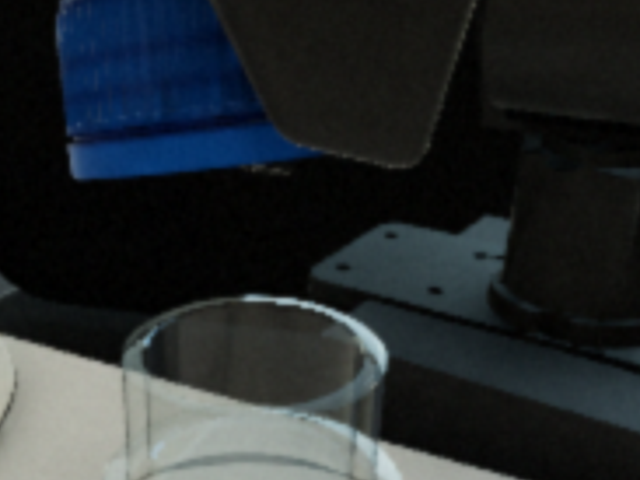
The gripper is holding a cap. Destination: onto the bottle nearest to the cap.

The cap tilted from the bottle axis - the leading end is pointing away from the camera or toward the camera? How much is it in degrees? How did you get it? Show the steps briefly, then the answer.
If it were straight, the cap would be seen about 72° from end-on
It's seen about 88° from end-on
Its upper end leans 88 - 72 = 16° away from the camera, so its leading end points toward the camera
Answer: Toward, 16°
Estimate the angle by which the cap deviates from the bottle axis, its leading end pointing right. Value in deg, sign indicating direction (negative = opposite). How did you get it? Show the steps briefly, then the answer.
Leading end at (237, 158)
10 mm back along its center line: (228, 48)
If it were straight, that would be at (237, 50)
The difference has a component of 9.8 px left
At about 10.89 px/mm, that's 9.8 / 10.89 = 0.9 mm
Its upper end leans asin(0.9 / 10) = 5° that way, so its leading end points right
Answer: 5
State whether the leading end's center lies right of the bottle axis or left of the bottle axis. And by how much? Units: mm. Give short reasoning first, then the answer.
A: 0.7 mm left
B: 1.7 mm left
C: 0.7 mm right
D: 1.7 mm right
Leading end at (237, 158), bottle at (251, 350)
Gap along the axis ≈ 18.0 mm
Pushed straight on, it lands at (236, 326)
Its miss has a component of 16.1 px left
Scale that way ≈ 9.7 px/mm
Offset = 16.1 / 9.7 = 1.7 mm
Answer: B
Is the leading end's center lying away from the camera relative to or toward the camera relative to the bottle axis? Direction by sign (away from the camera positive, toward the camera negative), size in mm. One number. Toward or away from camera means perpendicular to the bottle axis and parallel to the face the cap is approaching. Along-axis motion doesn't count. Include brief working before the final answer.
Leading end at (237, 158), bottle at (251, 350)
Gap along the axis ≈ 18.0 mm
Pushed straight on, it lands at (236, 326)
Its miss has a component of 24.0 px away from the camera
Scale that way ≈ 4.5 px/mm
Offset = 24.0 / 4.5 = 5.3 mm
Answer: 5.3
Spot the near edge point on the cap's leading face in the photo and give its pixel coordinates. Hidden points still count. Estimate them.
(230, 166)
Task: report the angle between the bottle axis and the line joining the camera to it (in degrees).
62°
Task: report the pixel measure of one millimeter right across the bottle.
9.9
